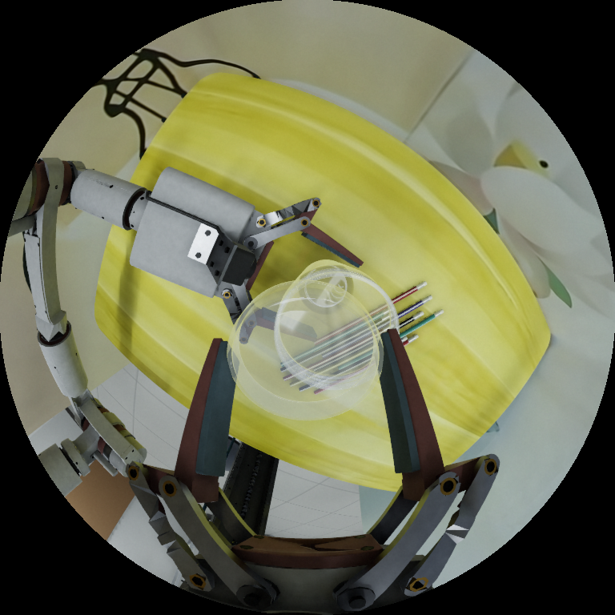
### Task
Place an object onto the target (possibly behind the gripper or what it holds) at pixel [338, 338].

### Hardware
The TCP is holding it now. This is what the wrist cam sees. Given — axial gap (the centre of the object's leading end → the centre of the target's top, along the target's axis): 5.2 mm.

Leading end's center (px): (305, 351)
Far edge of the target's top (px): (338, 391)
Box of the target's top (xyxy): [273, 272, 399, 390]
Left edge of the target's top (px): (273, 340)
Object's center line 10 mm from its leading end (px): (304, 363)
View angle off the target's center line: 23°
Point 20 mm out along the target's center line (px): (342, 355)
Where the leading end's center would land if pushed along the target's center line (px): (306, 347)
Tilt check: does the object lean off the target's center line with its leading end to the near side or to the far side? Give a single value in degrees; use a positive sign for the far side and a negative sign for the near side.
-5
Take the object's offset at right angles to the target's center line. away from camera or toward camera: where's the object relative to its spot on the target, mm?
away from camera, 4.6 mm
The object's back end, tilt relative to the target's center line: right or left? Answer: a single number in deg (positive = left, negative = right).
-1
